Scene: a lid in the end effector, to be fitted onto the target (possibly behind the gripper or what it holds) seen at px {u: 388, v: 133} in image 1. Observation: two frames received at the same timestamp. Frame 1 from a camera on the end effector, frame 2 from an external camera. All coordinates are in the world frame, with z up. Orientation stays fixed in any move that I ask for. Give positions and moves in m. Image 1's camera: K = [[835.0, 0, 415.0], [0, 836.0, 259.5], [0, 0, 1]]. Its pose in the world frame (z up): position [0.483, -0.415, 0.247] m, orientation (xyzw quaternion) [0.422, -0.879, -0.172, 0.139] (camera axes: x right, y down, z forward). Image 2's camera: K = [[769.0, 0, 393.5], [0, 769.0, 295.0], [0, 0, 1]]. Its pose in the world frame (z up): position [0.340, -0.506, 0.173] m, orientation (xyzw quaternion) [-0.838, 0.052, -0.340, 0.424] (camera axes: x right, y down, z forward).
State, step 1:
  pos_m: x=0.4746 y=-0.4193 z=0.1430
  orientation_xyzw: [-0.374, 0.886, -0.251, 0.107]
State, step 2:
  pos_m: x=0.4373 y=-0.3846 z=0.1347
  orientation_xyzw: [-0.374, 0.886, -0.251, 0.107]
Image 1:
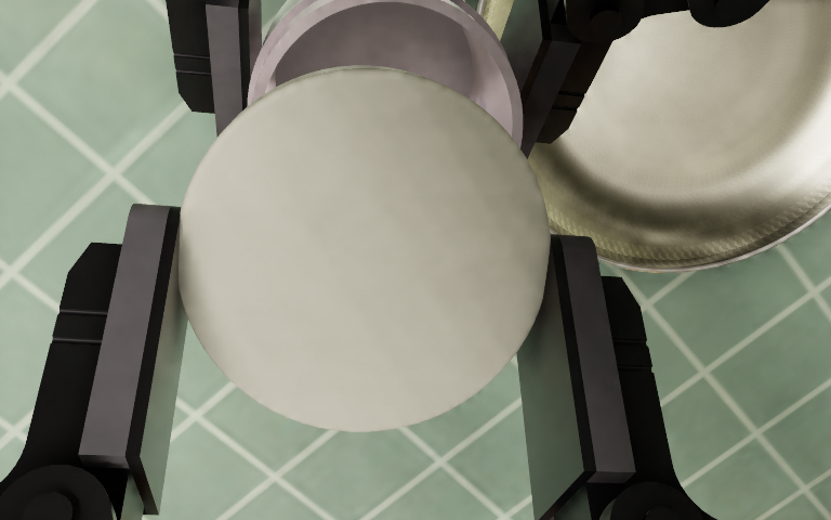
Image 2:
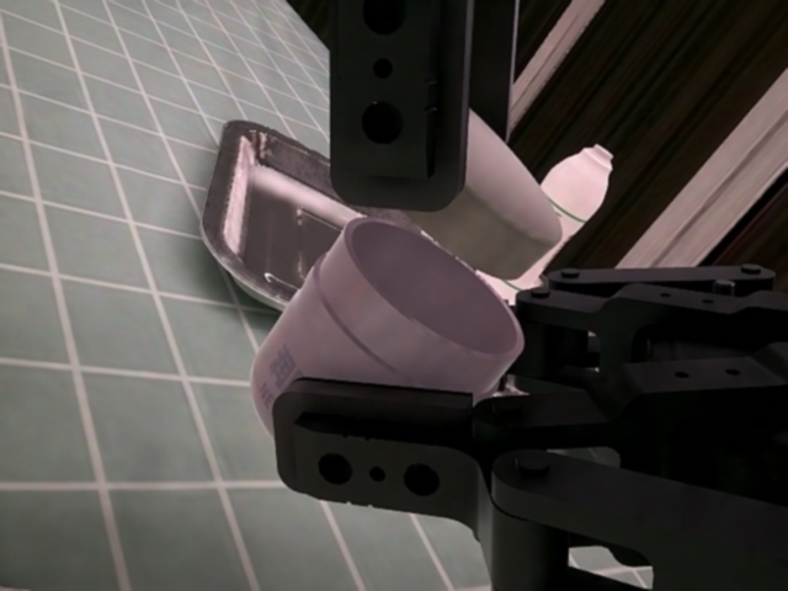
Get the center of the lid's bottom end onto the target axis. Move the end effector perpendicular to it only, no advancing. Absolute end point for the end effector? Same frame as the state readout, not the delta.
x=0.4440 y=-0.3961 z=0.1347

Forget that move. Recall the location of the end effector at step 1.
x=0.4746 y=-0.4193 z=0.1430
